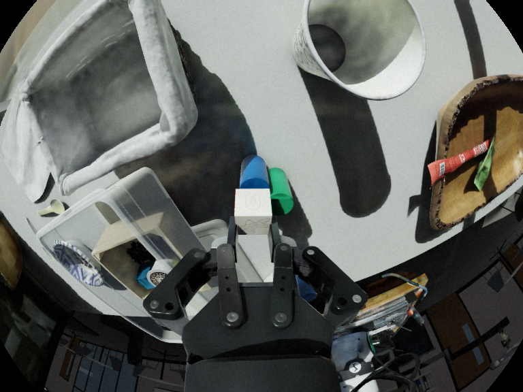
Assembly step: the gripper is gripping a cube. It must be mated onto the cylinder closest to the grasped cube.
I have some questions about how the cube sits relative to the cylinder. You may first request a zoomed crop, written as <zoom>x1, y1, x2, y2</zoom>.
<zoom>210, 150, 310, 250</zoom>
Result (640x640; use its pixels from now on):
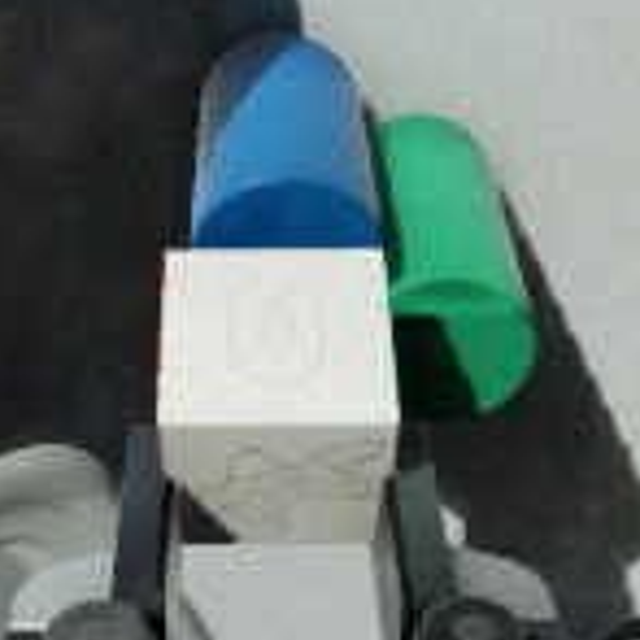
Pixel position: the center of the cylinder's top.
(288, 264)
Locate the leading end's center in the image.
(275, 317)
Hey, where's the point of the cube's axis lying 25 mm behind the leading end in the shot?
(277, 457)
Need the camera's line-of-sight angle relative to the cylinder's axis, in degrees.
31 degrees
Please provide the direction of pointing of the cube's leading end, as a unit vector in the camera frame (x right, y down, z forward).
[-0.04, -0.75, 0.67]
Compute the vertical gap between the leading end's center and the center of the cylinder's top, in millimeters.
7.5 mm
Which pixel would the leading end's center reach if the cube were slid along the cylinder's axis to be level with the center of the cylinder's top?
(274, 289)
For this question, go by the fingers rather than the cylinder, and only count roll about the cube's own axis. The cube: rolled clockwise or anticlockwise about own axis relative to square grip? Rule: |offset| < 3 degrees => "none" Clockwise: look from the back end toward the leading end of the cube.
none
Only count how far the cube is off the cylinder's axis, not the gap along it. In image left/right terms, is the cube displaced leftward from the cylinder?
Yes
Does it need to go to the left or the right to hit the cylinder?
right
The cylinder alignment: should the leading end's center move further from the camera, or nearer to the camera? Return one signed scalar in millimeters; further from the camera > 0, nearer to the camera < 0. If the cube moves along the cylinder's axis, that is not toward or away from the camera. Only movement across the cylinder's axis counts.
-4.4
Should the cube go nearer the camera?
Yes
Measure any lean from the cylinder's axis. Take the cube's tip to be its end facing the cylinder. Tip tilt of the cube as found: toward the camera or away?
As found, the tip is tilted 16° toward the camera.
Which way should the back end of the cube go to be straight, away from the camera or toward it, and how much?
Toward the camera, 16 degrees.
